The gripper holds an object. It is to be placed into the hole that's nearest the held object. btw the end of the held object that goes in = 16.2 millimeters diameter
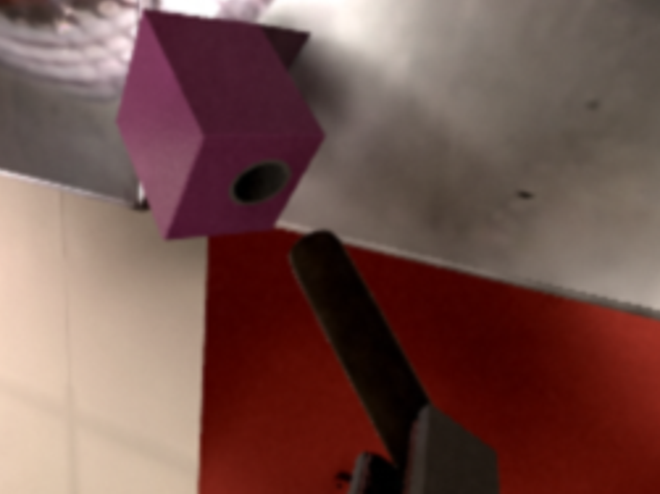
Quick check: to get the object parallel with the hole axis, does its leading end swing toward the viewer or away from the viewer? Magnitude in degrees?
1 degree toward
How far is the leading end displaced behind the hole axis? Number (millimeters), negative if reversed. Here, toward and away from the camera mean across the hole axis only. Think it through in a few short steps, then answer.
Leading end at (310, 243), hole at (260, 183)
Gap along the axis ≈ 25.0 mm
Pushed straight in, it lands at (276, 178)
Its miss has a component of 3.5 px away from the viewer
Scale that way ≈ 1.88 px/mm
Offset = 3.5 / 1.88 = 1.9 mm
Answer: 1.9
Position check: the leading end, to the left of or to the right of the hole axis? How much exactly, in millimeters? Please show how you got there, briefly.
Leading end at (310, 243), hole at (260, 183)
Gap along the axis ≈ 25.0 mm
Pushed straight in, it lands at (276, 178)
Its miss has a component of 16.2 px to the right
Scale that way ≈ 3.3 px/mm
Offset = 16.2 / 3.3 = 4.9 mm
Answer: 4.9 mm right
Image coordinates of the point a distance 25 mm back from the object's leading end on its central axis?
(349, 315)
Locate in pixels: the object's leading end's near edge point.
(304, 232)
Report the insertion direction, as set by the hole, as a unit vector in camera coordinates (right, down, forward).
[-0.42, -0.80, 0.42]
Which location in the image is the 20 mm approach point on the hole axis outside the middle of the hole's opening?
(286, 234)
